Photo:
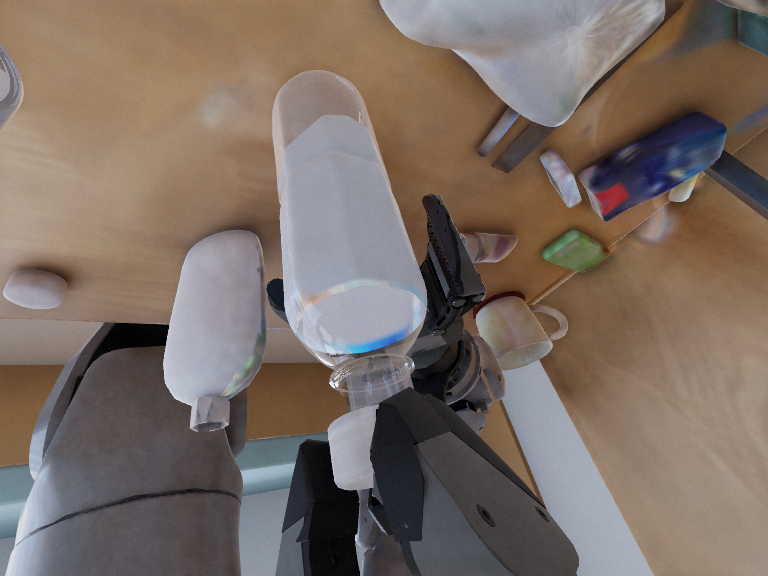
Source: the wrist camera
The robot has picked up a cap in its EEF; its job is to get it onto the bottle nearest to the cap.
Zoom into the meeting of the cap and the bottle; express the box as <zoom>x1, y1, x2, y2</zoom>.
<zoom>250, 300, 450, 500</zoom>
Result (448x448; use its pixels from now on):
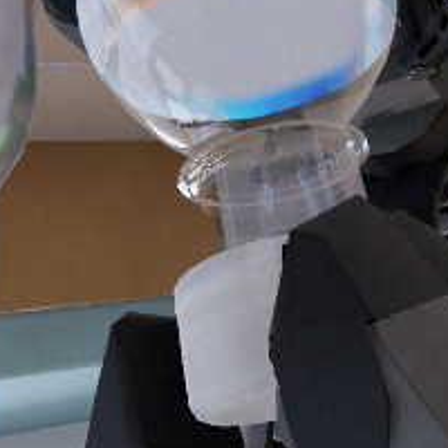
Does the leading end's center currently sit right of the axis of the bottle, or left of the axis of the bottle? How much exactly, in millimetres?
5.0 mm left
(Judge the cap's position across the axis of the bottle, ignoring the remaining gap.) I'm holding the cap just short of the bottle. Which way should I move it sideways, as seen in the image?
Right.
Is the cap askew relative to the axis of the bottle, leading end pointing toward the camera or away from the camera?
away
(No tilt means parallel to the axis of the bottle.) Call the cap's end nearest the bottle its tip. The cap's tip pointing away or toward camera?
away
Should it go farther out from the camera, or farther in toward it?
Farther out from the camera, 3.6 mm.
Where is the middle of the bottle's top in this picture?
(300, 245)
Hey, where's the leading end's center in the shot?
(272, 272)
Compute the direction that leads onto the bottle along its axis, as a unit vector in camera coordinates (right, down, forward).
[-0.21, -0.80, 0.56]
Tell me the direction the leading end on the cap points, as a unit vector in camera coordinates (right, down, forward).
[-0.21, -0.76, 0.61]
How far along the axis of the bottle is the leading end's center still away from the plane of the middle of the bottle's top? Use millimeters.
3.8 mm
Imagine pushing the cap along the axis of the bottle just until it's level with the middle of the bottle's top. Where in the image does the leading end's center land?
(268, 246)
